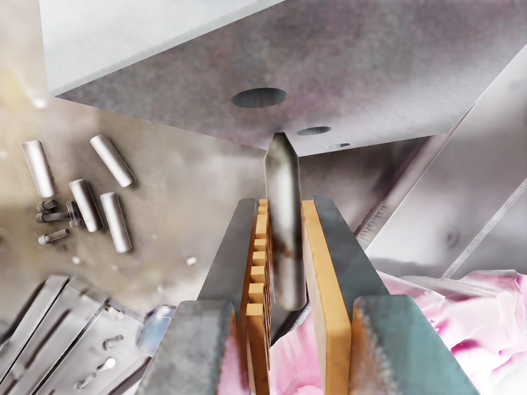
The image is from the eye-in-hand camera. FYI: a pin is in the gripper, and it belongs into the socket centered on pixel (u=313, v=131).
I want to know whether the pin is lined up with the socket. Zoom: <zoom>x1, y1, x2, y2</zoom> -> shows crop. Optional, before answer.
<zoom>180, 50, 370, 240</zoom>
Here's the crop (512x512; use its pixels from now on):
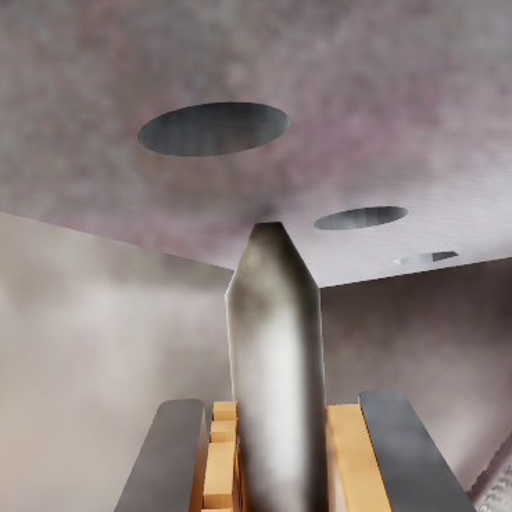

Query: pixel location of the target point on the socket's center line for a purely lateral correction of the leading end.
(361, 228)

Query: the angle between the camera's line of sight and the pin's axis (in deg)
86.9

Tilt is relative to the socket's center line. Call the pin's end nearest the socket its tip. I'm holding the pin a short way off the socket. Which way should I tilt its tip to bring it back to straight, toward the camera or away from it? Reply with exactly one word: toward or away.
away

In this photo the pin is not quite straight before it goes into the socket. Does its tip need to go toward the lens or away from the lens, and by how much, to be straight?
Away from the lens, 9.1°

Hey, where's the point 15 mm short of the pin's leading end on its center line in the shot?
(278, 390)

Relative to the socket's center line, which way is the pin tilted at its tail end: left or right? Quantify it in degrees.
2.7° left

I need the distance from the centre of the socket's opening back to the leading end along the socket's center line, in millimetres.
0.9

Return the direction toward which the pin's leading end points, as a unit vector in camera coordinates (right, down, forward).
[-0.07, -0.98, -0.16]

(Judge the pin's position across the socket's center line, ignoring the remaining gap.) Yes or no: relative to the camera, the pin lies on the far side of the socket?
No

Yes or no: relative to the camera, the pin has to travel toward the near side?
No

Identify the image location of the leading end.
(267, 223)

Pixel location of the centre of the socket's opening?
(360, 219)

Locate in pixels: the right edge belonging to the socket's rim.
(408, 212)

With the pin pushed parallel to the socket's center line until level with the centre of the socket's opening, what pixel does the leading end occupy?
(266, 212)
